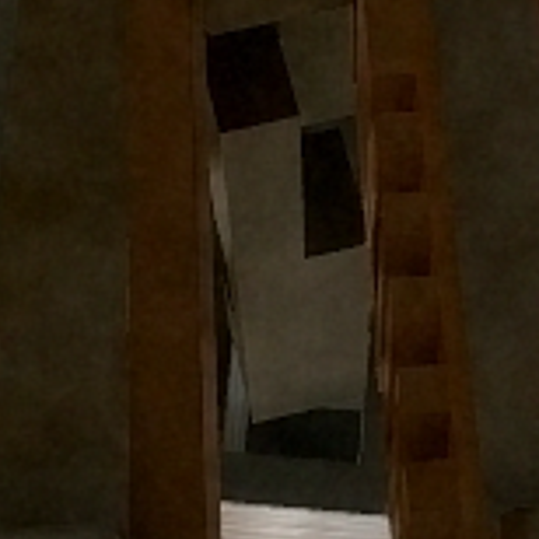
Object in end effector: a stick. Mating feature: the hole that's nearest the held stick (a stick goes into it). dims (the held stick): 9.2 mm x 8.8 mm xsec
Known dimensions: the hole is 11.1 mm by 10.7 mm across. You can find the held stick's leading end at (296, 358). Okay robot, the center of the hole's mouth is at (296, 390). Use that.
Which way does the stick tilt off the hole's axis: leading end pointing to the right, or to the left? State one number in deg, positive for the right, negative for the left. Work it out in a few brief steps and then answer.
Leading end at (296, 358)
50 mm back along its center line: (282, 58)
If it were straight, that would be at (284, 159)
The difference has a component of 3.0 px to the left
At about 17.67 px/mm, that's 3.0 / 17.67 = 0.2 mm
Its tail end leans asin(0.2 / 50) = 0° that way
So: 0

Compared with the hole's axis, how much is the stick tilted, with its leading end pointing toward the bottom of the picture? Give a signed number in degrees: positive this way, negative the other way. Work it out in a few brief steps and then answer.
Leading end at (296, 358)
50 mm back along its center line: (282, 58)
If it were straight, that would be at (284, 159)
The difference has a component of 103.2 px toward the top of the picture
At about 16.58 px/mm, that's 103.2 / 16.58 = 6.2 mm
Its tail end leans asin(6.2 / 50) = 7° that way, so its leading end points toward the bottom of the picture
So: 7

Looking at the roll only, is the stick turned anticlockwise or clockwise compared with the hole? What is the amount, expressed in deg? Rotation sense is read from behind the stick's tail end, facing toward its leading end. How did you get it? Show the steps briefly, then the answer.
Across its leading end, its midline runs from (240, 371) to (351, 345)
Matched to the hole, that would run from (239, 353) to (353, 363)
So it's rolled about 19° anticlockwise
So: Anticlockwise, 19°

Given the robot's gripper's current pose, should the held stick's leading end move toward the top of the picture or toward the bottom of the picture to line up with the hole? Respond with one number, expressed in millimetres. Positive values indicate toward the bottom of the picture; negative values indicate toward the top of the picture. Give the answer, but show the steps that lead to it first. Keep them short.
Leading end at (296, 358), hole at (296, 390)
Gap along the axis ≈ 2.0 mm
Pushed straight in, it lands at (296, 364)
Its miss has a component of 26.8 px toward the top of the picture
Scale that way ≈ 12.16 px/mm
Offset = 26.8 / 12.16 = 2.2 mm
So: 2.2

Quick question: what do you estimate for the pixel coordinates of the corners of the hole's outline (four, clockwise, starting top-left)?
(235, 320), (370, 332), (359, 463), (221, 450)

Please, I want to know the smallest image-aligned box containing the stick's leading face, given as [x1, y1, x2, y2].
[228, 296, 365, 423]

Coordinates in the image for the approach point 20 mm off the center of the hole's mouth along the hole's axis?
(293, 332)

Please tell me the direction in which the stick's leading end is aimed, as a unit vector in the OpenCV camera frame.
[0.01, 0.47, 0.88]

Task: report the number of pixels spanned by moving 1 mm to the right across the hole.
12.3

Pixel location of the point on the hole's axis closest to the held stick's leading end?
(296, 385)
